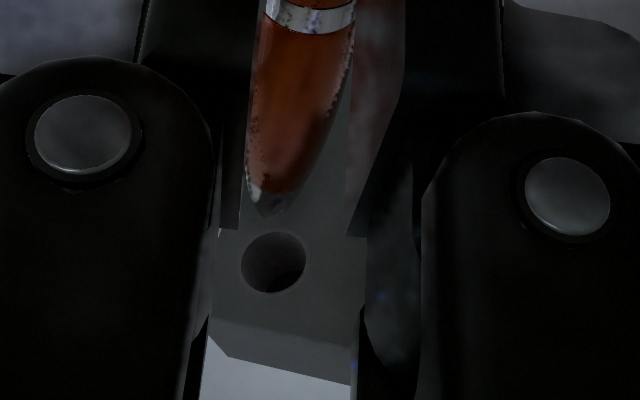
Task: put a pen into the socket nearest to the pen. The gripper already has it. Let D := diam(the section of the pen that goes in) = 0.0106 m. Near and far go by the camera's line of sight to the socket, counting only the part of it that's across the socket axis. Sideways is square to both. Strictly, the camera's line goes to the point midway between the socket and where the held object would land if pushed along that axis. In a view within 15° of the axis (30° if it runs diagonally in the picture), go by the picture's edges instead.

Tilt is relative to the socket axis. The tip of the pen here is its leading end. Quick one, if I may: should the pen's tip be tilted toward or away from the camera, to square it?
Toward

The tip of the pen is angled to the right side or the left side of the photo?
It is angled to the left side.

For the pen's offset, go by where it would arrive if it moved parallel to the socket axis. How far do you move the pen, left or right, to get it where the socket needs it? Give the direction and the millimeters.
4 mm left

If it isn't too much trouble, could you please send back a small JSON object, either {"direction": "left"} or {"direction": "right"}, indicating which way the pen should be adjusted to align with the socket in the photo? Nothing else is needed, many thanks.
{"direction": "left"}

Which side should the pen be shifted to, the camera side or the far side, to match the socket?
The camera side, 4 mm.

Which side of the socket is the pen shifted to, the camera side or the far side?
The far side, 4 mm.
